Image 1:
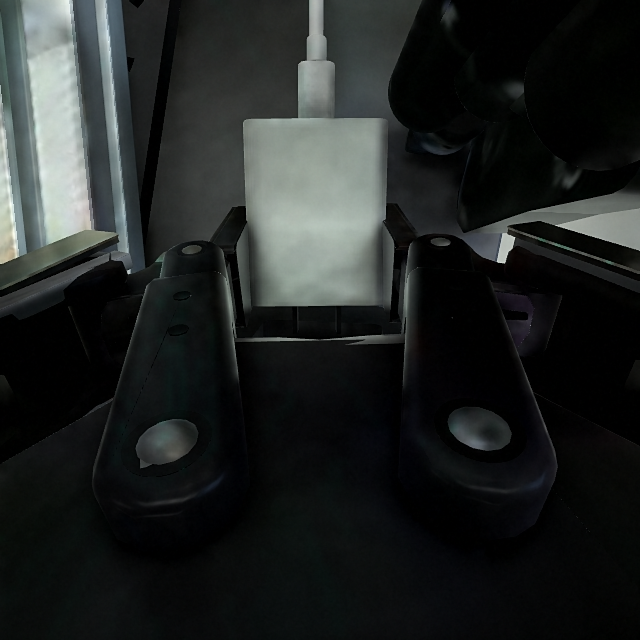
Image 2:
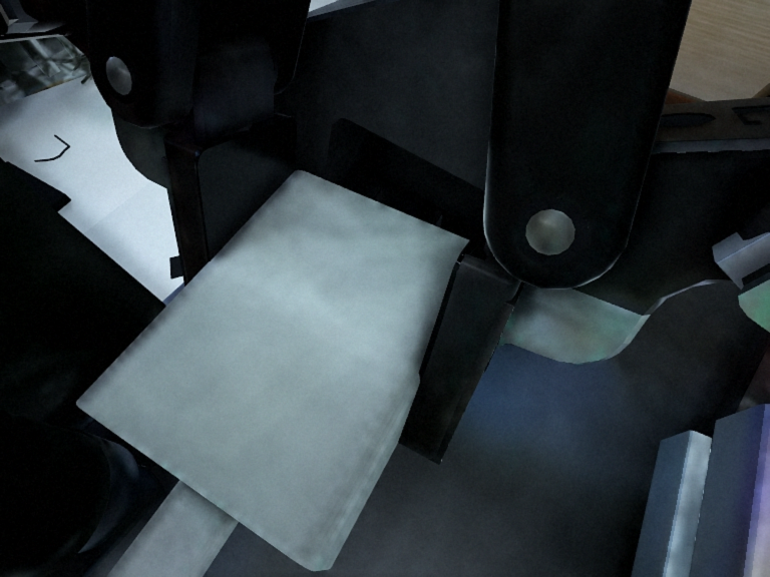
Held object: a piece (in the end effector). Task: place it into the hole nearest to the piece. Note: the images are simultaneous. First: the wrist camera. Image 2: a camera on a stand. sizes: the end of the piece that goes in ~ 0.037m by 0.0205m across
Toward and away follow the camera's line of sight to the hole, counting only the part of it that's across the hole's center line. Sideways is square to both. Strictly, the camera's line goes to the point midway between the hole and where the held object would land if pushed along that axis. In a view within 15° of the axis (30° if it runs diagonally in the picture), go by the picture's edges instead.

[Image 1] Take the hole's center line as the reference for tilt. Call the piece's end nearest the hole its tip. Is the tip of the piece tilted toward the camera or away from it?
toward
